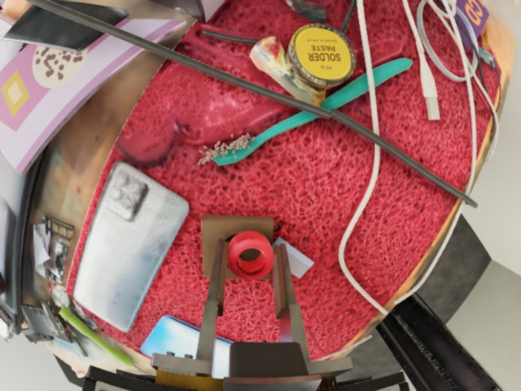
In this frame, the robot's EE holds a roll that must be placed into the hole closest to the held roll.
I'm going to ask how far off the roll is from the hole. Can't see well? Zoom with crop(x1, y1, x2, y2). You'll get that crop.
crop(180, 190, 300, 310)
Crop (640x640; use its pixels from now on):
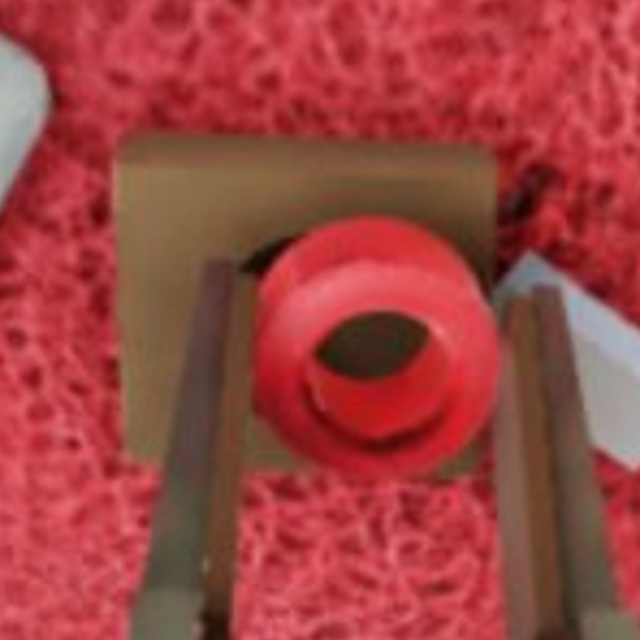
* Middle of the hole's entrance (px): (325, 338)
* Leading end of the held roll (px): (367, 324)
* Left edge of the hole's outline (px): (210, 336)
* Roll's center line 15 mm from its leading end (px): (379, 375)
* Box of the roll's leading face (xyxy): [250, 215, 482, 425]
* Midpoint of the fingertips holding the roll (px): (377, 320)
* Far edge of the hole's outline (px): (325, 437)
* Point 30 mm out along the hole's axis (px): (320, 450)
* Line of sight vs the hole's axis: 26.0 degrees
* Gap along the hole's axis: 5.1 mm
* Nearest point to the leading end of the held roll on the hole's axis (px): (324, 355)
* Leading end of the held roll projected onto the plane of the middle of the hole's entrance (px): (367, 308)
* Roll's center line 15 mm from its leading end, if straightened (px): (368, 376)
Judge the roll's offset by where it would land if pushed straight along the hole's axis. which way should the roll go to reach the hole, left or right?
left
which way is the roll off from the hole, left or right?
right
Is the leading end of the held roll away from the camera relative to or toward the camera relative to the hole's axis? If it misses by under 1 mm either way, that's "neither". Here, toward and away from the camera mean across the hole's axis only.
Toward
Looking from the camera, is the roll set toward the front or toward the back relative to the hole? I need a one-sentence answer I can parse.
It is set toward the front.
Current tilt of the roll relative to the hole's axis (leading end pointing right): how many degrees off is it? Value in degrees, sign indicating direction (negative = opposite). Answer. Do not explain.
-4.9
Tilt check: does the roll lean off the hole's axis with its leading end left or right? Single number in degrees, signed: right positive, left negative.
-4.9
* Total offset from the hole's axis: 7.3 mm
